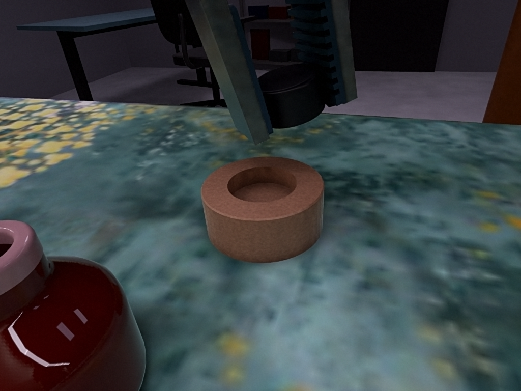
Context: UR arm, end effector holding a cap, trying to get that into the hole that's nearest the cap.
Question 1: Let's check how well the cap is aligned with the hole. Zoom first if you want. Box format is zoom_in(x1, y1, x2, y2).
zoom_in(200, 60, 410, 270)
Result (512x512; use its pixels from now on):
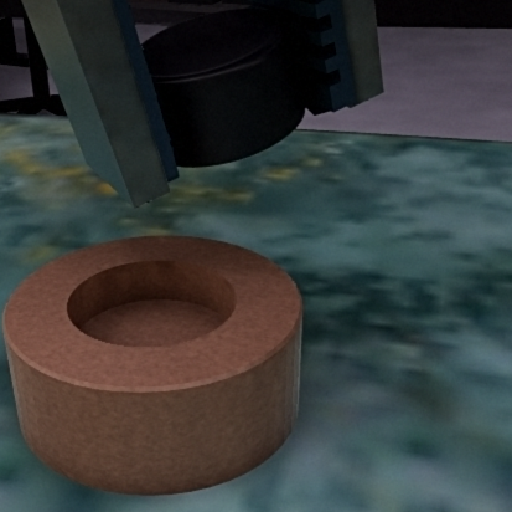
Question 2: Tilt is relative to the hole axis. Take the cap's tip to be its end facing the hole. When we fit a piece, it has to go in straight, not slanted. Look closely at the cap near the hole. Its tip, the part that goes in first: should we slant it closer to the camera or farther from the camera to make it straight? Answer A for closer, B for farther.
A
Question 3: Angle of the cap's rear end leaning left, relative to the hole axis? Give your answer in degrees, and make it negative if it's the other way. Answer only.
12
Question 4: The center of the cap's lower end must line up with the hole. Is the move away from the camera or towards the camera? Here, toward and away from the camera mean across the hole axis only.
towards
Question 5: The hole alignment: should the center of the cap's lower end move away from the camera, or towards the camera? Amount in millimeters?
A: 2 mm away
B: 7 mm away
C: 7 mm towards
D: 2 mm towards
C
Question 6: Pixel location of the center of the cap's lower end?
(224, 125)
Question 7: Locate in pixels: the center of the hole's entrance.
(151, 300)
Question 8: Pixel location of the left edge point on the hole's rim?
(66, 303)
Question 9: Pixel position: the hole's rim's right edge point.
(236, 296)
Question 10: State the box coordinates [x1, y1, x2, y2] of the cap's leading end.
[146, 87, 306, 168]
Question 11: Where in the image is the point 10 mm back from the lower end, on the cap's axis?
(210, 66)
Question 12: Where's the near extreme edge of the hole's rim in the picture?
(149, 347)
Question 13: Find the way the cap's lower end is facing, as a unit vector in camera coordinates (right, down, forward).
[0.27, 0.75, 0.60]
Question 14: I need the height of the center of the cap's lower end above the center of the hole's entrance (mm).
28 mm
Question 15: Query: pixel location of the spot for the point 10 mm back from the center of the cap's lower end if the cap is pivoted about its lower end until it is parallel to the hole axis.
(223, 61)
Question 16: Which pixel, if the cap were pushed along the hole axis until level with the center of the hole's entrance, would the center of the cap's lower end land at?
(225, 278)
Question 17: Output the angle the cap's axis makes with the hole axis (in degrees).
14°
